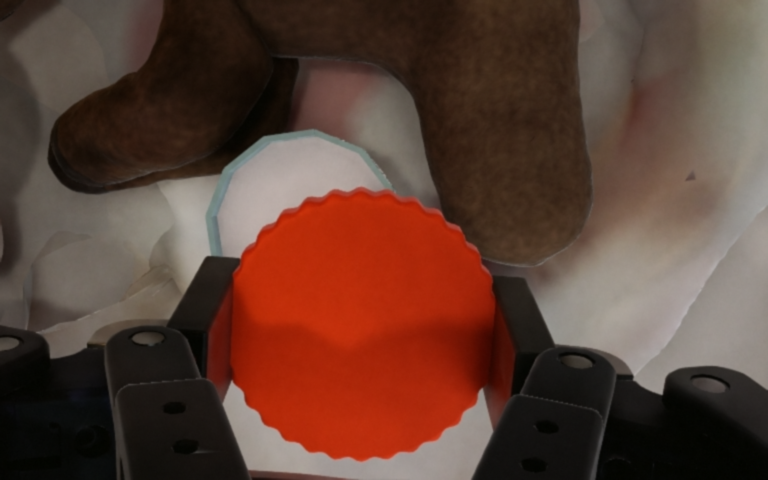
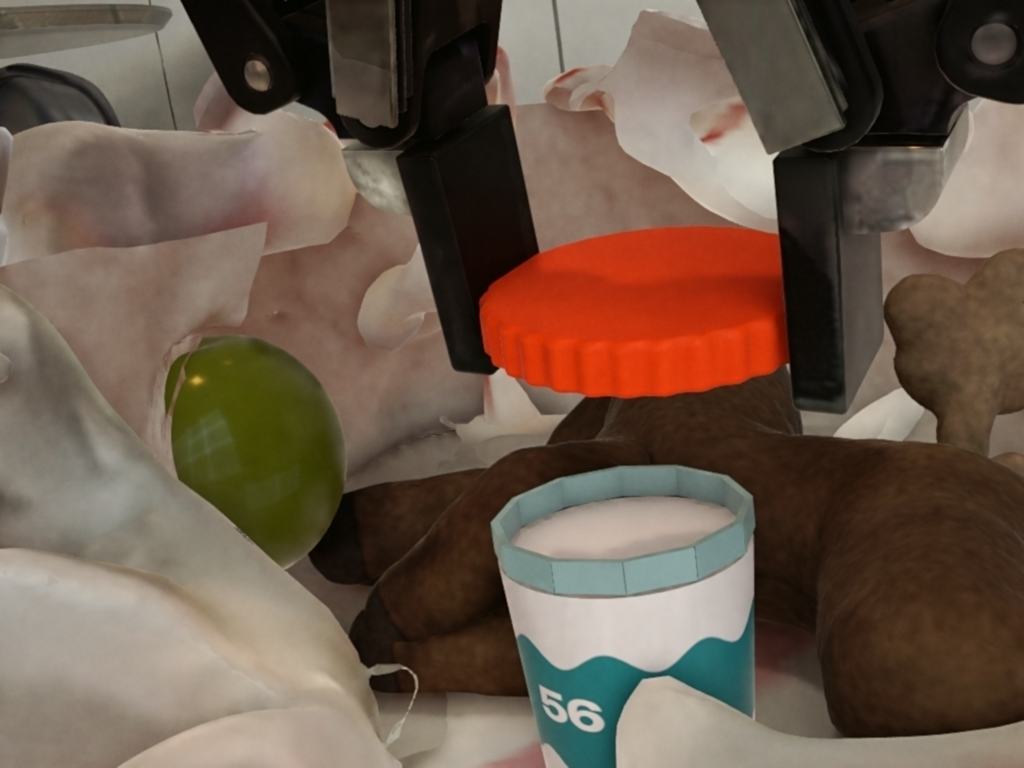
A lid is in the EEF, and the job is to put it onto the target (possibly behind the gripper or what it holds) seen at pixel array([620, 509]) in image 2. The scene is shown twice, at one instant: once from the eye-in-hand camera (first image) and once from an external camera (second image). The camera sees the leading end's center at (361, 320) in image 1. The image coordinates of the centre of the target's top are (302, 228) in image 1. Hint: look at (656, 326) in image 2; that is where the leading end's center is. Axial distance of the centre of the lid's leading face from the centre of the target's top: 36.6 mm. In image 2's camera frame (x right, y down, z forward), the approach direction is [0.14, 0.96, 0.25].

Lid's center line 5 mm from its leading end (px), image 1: (361, 327)
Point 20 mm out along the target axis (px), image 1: (288, 232)
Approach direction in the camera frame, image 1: [0.06, -0.06, 1.00]
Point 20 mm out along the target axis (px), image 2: (606, 400)
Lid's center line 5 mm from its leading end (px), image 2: (653, 295)
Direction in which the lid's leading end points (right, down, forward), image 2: [0.13, 0.91, 0.40]
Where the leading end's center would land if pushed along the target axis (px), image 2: (680, 551)
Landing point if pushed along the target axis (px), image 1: (374, 297)

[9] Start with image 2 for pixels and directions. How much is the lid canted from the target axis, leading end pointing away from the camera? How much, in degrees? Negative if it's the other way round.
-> 9

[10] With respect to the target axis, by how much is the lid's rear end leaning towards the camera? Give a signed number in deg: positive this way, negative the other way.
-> 9

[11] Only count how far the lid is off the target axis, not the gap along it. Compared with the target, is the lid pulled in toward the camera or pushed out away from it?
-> Pulled in

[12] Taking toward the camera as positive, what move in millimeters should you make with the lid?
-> -21 mm

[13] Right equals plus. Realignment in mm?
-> -9 mm

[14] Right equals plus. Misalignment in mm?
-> 9 mm

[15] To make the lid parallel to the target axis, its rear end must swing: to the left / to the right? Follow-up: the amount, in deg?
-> Left, 1 degree
